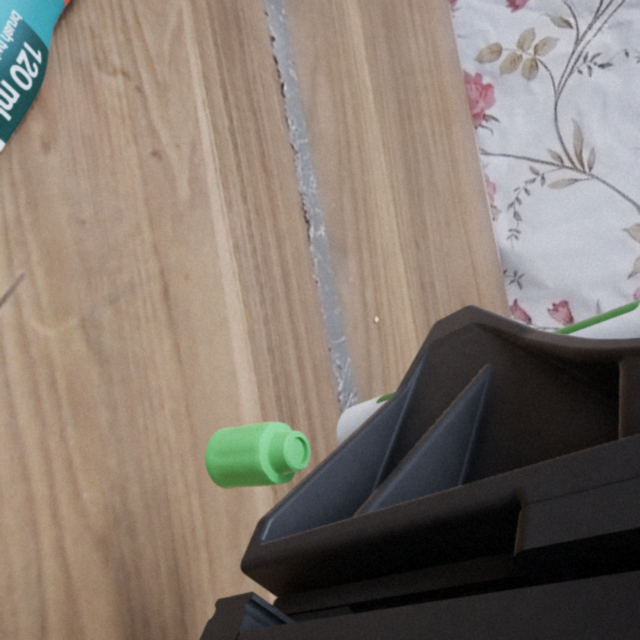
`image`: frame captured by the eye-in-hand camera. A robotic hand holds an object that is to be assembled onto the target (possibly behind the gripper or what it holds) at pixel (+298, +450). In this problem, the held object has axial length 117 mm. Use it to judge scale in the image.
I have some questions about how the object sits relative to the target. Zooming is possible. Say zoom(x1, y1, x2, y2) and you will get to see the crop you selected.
zoom(240, 380, 400, 540)
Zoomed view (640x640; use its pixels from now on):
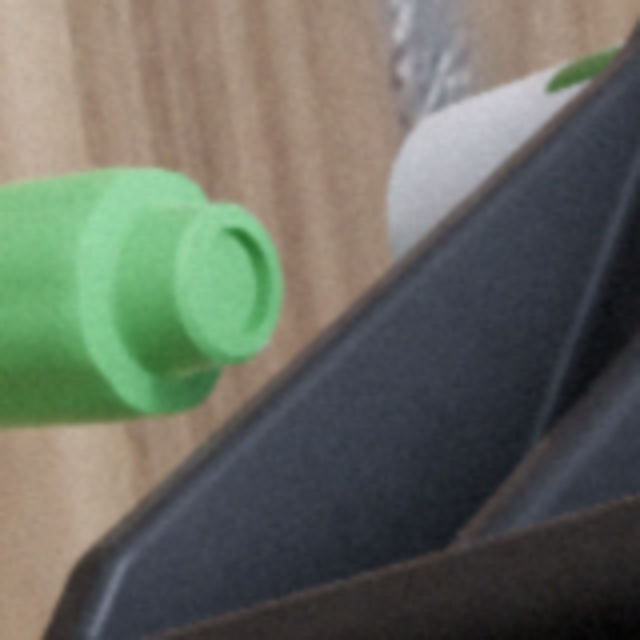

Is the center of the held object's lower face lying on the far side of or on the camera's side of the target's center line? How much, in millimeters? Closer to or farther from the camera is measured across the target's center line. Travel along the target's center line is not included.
far side, 8.2 mm

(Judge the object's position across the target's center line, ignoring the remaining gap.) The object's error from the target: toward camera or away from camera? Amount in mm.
Away from camera, 8.2 mm.

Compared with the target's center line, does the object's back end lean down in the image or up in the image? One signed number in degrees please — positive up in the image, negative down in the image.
7

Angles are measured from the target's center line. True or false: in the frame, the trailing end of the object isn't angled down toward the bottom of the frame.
True

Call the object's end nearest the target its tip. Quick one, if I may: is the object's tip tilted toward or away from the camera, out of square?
Away

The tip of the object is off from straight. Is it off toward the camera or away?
away

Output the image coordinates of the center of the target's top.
[235, 282]

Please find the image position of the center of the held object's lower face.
[485, 236]

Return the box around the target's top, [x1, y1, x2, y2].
[180, 200, 288, 365]

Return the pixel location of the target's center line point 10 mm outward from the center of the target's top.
[353, 269]

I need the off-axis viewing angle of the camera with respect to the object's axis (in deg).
42 degrees

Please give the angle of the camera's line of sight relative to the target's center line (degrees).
49 degrees

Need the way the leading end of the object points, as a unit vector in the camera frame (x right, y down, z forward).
[-0.60, 0.33, 0.73]

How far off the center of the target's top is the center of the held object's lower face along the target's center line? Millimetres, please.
14.6 mm

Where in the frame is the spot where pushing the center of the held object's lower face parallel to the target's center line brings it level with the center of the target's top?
[312, 255]

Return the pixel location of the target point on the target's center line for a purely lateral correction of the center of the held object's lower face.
[410, 263]
